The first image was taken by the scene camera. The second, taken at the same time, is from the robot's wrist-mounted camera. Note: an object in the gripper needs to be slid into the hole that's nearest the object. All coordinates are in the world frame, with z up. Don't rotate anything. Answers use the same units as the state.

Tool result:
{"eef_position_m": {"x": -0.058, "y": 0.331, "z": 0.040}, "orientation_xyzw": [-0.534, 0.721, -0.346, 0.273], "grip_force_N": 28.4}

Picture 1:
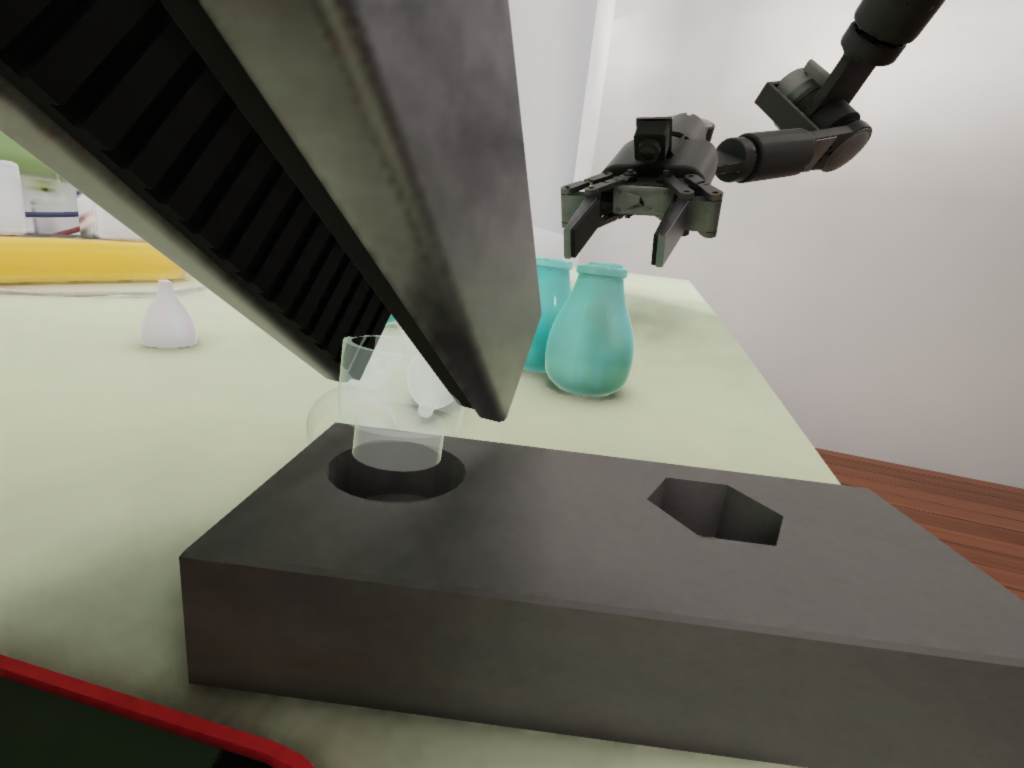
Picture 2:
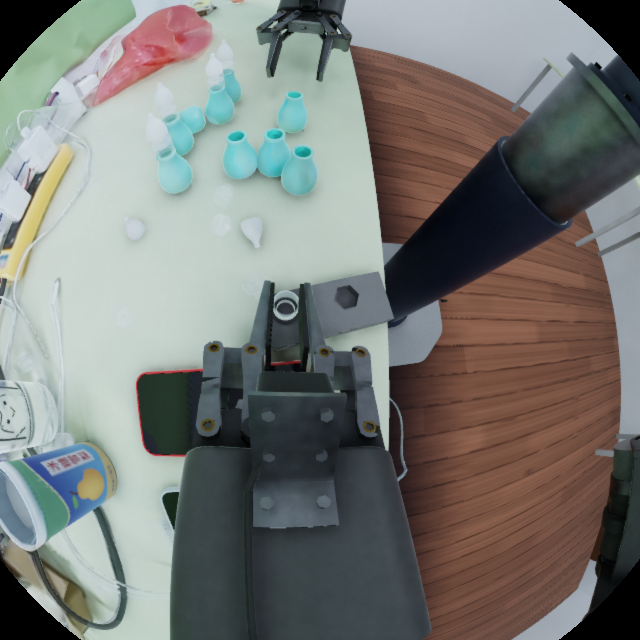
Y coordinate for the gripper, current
0.331
